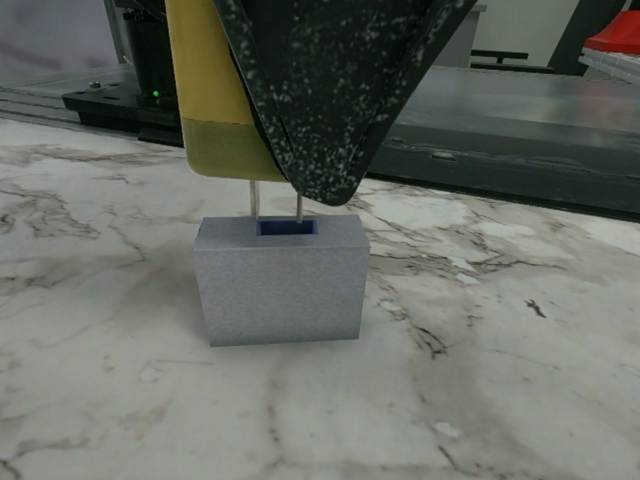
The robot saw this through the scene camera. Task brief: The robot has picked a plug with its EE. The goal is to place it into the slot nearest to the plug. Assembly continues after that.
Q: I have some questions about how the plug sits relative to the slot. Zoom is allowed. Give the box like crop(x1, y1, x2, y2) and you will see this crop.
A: crop(220, 100, 360, 240)
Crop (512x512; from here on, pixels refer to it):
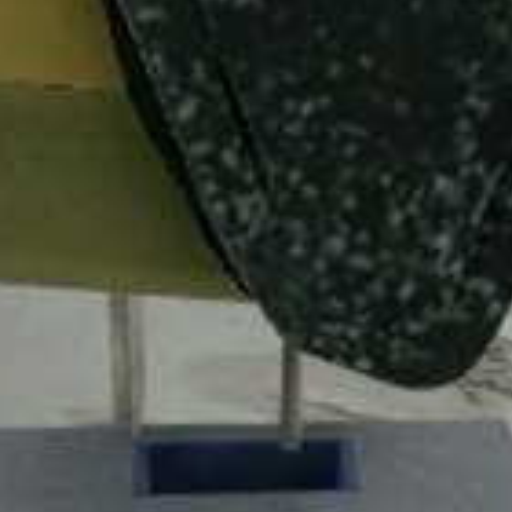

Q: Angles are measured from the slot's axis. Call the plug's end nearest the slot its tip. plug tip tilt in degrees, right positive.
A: -2

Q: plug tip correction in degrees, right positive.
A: 2

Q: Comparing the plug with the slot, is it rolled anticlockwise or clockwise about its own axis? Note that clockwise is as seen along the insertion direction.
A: clockwise

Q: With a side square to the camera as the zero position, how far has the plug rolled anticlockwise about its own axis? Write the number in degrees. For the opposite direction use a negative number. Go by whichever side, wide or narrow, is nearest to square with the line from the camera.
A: -8

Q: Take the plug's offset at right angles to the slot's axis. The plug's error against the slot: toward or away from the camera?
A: Away
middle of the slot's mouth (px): [245, 466]
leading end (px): [210, 435]
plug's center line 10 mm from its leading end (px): [211, 318]
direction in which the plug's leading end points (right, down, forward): [-0.07, 0.85, 0.53]
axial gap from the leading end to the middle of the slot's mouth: 1.6 mm
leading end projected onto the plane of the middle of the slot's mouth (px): [211, 452]
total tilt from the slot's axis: 2 degrees
